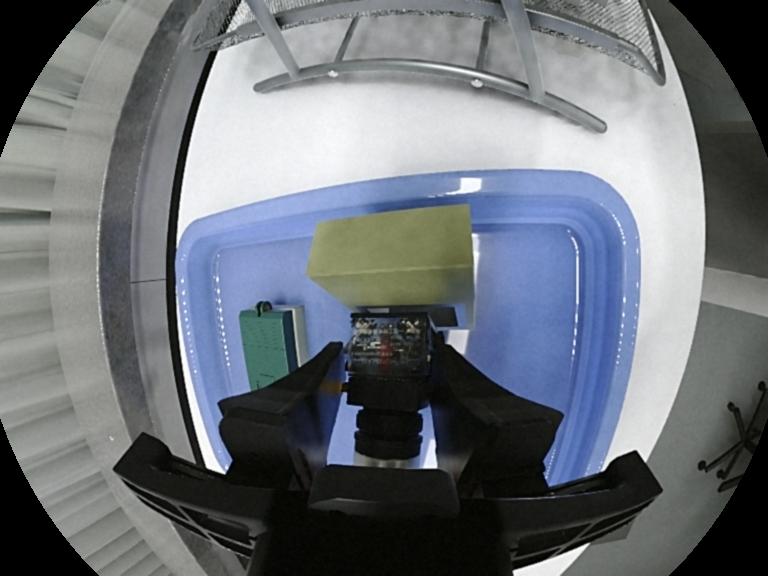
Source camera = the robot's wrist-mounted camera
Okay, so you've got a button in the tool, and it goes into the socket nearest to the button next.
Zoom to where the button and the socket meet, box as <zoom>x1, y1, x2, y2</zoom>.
<zoom>260, 280, 520, 540</zoom>
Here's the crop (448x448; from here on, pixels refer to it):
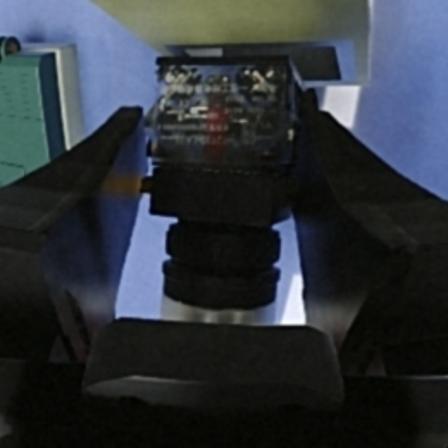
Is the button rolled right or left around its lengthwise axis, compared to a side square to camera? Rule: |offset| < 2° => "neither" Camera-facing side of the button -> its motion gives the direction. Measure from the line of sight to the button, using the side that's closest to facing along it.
Left
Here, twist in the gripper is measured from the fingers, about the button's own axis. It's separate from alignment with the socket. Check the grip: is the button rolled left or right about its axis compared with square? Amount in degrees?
Left, 15°
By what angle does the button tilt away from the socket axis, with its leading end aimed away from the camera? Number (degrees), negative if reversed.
-1
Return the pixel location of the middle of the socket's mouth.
(269, 66)
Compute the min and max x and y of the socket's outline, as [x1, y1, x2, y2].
[182, 45, 342, 81]
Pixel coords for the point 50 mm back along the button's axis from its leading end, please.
(222, 260)
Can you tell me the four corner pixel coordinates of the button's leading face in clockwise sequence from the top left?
(155, 55), (288, 54), (304, 82), (195, 82)
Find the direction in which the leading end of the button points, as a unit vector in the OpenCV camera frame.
[0.07, -0.94, 0.35]
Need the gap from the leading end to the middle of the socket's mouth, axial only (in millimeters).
1.7 mm
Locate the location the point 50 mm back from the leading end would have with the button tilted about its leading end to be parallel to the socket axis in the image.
(220, 260)
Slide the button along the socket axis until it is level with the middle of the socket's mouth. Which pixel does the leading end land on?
(235, 64)
